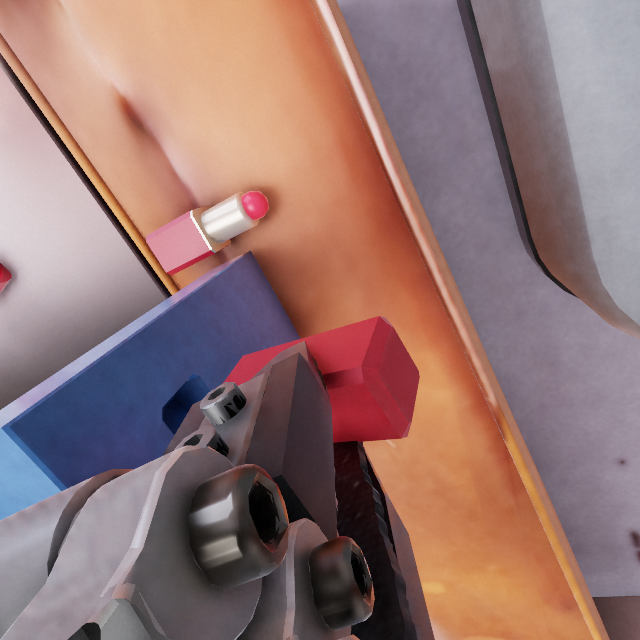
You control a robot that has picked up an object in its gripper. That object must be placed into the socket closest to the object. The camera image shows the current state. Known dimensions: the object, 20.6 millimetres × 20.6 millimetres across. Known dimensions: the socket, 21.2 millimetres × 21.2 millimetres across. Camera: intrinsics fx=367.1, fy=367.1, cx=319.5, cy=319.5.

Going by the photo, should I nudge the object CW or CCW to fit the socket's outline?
Nudge it 7° CW.
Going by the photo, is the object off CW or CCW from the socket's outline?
It's off 7° CCW.
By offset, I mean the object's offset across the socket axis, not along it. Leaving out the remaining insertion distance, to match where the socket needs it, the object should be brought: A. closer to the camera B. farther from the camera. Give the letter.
B
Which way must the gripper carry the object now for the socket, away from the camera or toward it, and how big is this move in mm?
Away from the camera, 0.7 mm.
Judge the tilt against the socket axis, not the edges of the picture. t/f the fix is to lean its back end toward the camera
false
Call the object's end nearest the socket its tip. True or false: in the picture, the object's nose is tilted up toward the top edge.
True
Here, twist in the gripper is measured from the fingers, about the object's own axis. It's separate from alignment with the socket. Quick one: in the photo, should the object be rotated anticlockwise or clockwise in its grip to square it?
It should be rotated clockwise in its grip.
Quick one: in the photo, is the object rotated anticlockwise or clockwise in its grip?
It's rotated anticlockwise in its grip.
